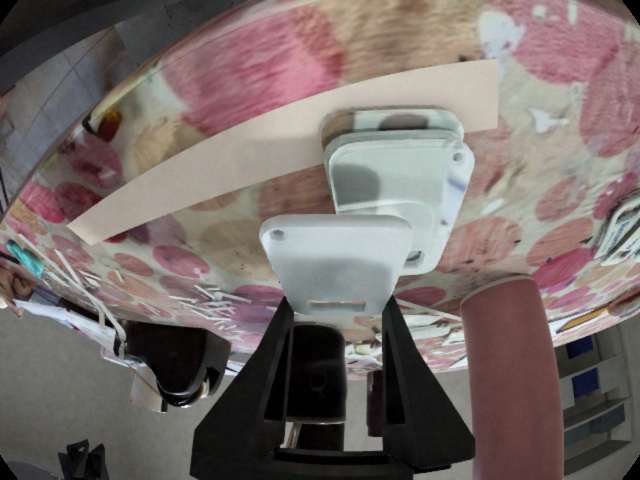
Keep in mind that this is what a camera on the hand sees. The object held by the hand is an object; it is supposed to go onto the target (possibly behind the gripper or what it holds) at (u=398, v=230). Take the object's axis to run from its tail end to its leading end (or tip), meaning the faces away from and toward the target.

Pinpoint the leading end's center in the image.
(337, 275)
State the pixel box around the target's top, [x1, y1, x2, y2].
[328, 144, 471, 278]
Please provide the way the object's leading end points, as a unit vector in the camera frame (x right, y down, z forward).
[0.05, -0.82, 0.57]
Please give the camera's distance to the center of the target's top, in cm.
11.0 cm
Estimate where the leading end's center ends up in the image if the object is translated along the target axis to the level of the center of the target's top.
(337, 239)
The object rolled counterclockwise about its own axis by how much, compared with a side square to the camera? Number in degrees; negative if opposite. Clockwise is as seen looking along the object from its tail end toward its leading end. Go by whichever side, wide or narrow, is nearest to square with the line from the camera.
1.1
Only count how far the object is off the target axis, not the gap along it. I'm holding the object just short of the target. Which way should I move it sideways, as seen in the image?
Right.
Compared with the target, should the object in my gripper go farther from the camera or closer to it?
It should go closer to the camera.
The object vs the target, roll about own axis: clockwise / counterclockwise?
clockwise
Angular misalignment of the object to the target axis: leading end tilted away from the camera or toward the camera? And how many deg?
toward, 0.5°
